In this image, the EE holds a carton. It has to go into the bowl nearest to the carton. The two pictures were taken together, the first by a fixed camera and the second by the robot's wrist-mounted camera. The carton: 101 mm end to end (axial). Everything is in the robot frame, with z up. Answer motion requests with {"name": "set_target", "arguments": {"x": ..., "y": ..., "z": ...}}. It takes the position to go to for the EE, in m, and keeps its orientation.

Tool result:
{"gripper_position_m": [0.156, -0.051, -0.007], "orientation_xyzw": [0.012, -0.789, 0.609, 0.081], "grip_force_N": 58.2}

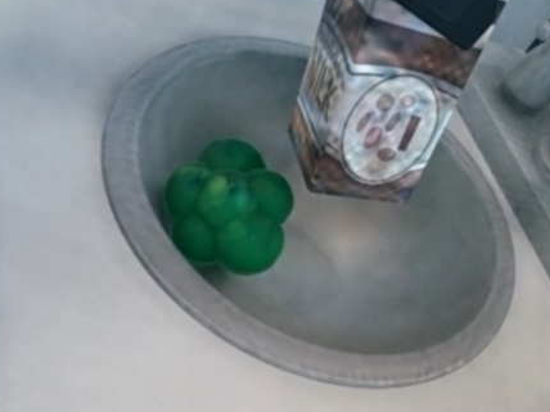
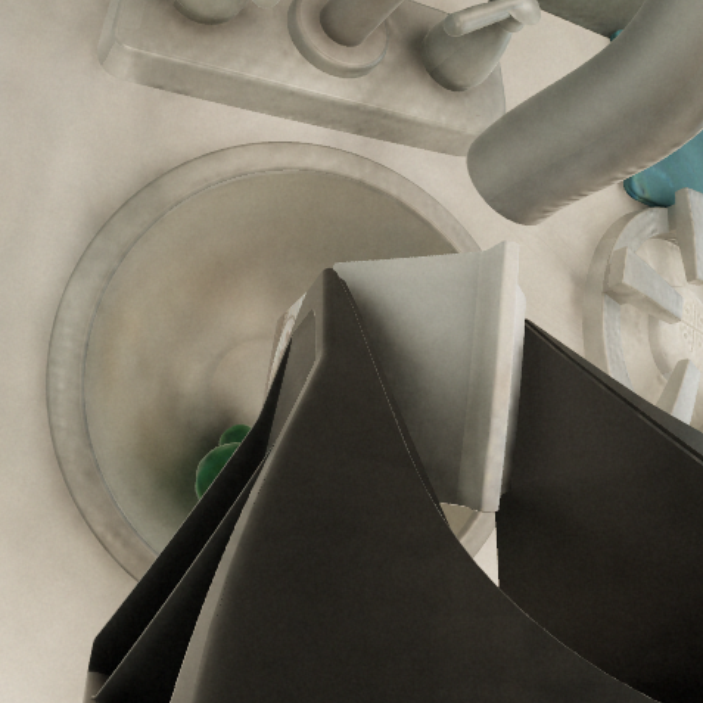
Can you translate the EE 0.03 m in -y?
{"name": "set_target", "arguments": {"x": 0.156, "y": -0.081, "z": -0.007}}

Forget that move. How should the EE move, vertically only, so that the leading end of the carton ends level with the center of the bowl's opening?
{"name": "set_target", "arguments": {"x": 0.156, "y": -0.051, "z": -0.014}}
